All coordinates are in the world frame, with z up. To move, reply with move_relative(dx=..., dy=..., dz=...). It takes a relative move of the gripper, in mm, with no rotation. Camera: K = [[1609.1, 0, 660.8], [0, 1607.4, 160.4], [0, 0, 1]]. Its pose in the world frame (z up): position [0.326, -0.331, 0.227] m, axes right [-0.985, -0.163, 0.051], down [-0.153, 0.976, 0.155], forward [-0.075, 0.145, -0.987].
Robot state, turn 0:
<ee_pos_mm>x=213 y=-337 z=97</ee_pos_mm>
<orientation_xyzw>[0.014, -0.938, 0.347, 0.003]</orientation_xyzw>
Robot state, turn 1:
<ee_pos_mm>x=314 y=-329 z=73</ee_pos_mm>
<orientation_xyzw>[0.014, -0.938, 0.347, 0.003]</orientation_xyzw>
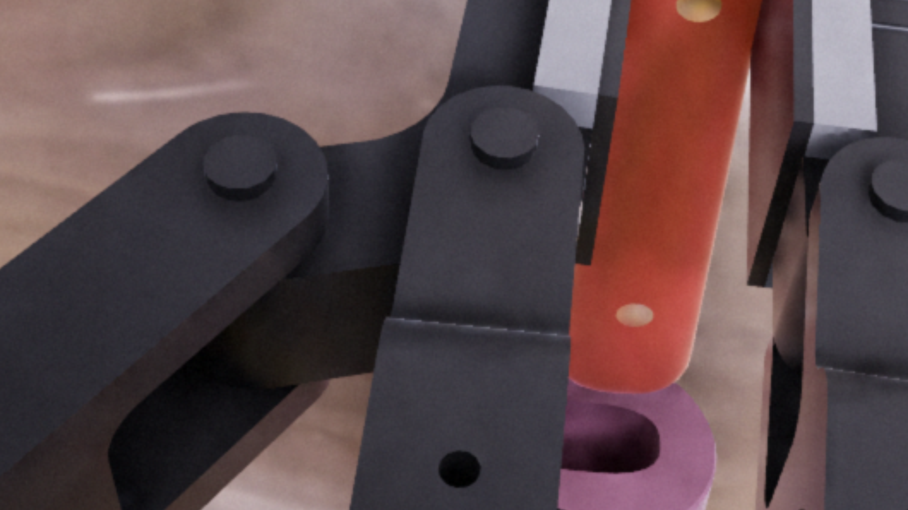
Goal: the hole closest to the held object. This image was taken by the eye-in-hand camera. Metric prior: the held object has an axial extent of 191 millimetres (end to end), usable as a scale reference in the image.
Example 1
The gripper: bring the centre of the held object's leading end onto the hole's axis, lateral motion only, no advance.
move_relative(dx=2, dy=2, dz=5)
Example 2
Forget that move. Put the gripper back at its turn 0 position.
move_relative(dx=-101, dy=-8, dz=24)
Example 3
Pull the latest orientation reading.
[0.014, -0.938, 0.347, 0.003]
